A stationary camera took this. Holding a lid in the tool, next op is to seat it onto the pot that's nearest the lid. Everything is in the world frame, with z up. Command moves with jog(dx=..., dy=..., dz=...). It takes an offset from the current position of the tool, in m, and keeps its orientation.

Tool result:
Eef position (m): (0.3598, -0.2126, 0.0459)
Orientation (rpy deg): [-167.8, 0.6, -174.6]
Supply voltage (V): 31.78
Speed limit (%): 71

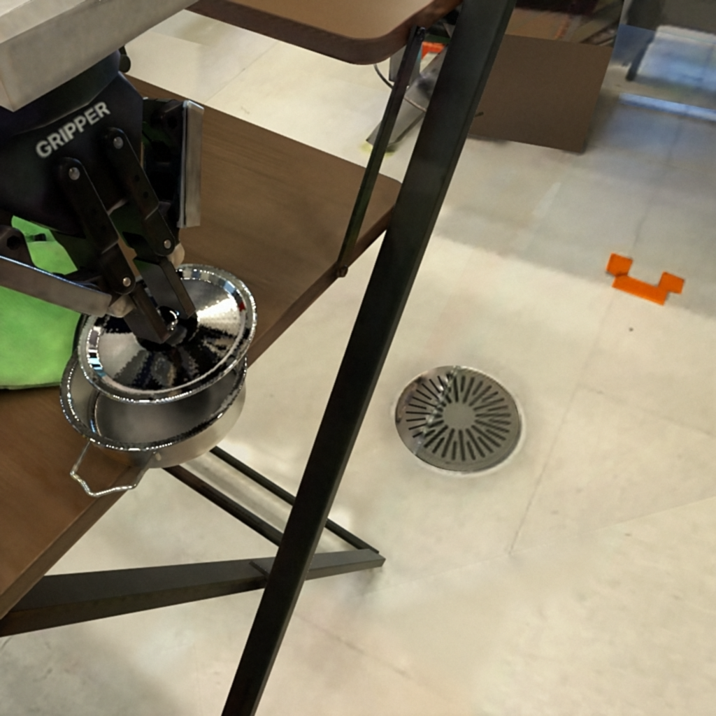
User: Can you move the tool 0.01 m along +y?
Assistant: jog(dx=0.0000, dy=0.0100, dz=0.0000)
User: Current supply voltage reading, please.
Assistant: 31.78 V
